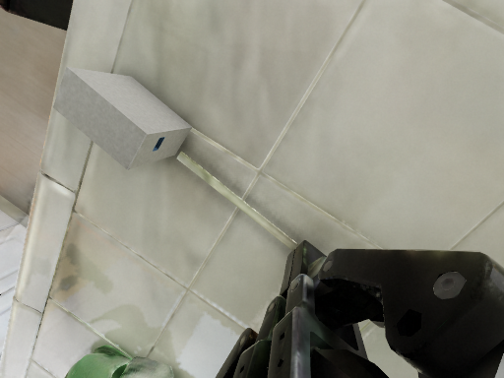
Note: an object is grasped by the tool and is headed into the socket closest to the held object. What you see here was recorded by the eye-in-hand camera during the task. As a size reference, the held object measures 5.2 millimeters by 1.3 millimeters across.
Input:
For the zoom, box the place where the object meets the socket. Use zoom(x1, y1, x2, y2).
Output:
zoom(120, 100, 220, 200)
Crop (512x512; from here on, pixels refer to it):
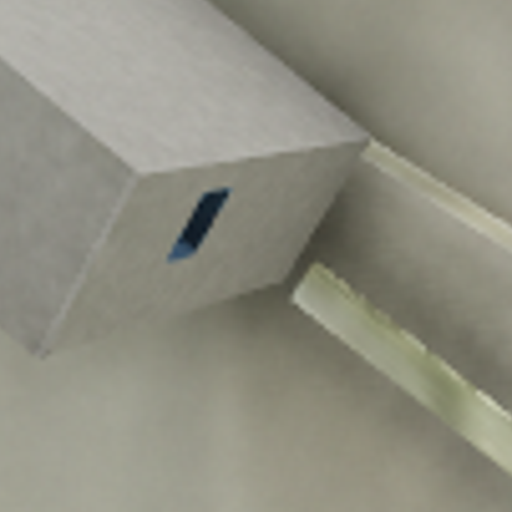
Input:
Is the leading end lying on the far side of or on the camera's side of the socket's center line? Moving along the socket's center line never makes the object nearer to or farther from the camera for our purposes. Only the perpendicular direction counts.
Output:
Far side
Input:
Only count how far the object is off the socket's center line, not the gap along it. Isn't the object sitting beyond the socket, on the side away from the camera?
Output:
Yes
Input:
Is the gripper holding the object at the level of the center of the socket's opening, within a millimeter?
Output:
No
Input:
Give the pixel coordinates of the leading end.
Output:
(304, 280)
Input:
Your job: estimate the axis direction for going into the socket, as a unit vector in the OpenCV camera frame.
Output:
[-0.77, -0.64, 0.02]
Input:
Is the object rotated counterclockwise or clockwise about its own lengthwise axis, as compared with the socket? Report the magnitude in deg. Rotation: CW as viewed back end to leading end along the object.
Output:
Can't tell exactly from this view: somewhere between 16° clockwise and 34° counterclockwise. I'd look again from closer, or from another side.
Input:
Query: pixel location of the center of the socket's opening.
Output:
(199, 225)
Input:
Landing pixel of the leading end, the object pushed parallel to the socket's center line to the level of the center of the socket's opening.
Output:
(240, 226)
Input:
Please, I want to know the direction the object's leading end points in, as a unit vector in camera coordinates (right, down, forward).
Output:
[-0.78, -0.62, -0.02]
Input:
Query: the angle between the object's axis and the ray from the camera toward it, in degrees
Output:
74
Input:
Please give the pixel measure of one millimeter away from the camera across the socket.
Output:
3.9
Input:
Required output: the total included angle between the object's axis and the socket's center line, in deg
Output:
3
